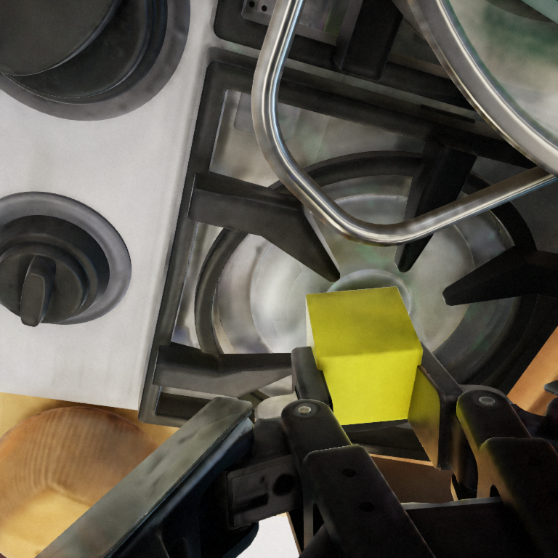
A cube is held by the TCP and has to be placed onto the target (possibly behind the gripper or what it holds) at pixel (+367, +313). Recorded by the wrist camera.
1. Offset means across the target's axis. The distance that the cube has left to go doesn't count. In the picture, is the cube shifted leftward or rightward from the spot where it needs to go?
It's shifted leftward.
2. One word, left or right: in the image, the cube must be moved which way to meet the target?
right
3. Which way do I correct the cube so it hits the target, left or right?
right
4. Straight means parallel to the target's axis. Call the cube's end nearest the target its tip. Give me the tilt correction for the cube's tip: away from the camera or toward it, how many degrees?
Away from the camera, 2°
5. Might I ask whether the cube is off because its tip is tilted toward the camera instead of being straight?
Yes
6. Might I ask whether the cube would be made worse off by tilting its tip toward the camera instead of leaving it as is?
Yes
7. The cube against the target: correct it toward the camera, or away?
away
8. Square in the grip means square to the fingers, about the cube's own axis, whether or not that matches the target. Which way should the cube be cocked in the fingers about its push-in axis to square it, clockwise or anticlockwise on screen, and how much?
clockwise, 3°
